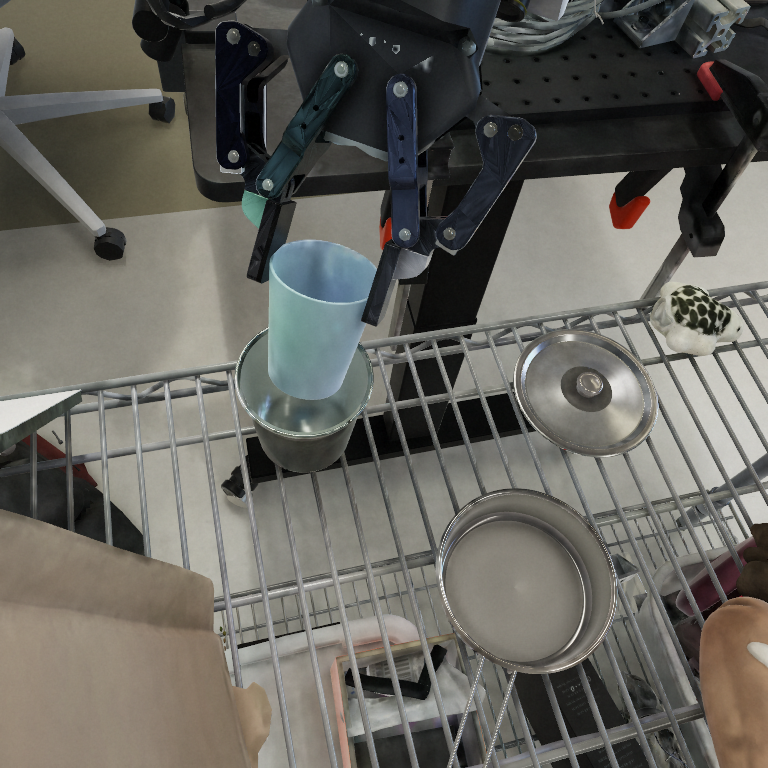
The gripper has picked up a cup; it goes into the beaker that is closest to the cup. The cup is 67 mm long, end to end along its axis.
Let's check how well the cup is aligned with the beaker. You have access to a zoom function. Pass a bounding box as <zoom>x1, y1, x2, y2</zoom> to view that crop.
<zoom>180, 190, 450, 460</zoom>
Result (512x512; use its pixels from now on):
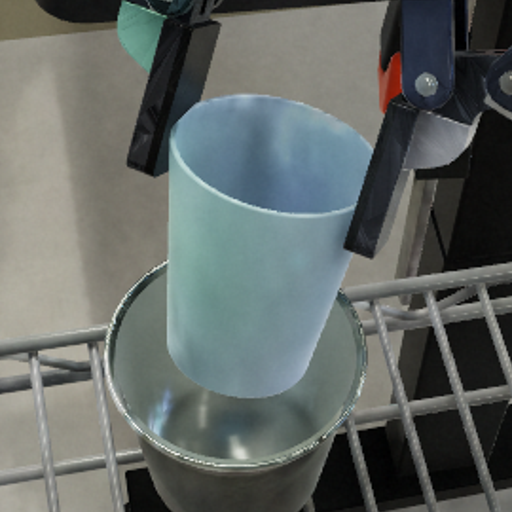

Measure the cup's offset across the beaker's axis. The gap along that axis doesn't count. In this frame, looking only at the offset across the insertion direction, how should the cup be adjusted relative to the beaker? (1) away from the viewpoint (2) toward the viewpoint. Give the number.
1

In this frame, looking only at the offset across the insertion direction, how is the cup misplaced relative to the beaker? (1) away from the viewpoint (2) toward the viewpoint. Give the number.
2

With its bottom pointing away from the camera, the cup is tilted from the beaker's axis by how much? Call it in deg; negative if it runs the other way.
-18

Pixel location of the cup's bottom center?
[237, 351]

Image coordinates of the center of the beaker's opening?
[236, 350]

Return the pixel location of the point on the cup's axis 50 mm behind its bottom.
[268, 204]

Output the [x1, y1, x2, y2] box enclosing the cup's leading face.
[166, 305, 307, 400]

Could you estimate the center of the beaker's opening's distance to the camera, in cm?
38.2 cm

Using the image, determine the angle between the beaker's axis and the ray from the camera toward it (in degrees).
31 degrees

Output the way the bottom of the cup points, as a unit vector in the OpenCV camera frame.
[-0.23, 0.74, 0.64]

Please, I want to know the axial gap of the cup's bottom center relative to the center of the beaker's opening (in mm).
8 mm

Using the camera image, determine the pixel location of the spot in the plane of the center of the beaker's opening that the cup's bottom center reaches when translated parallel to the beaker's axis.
[237, 365]
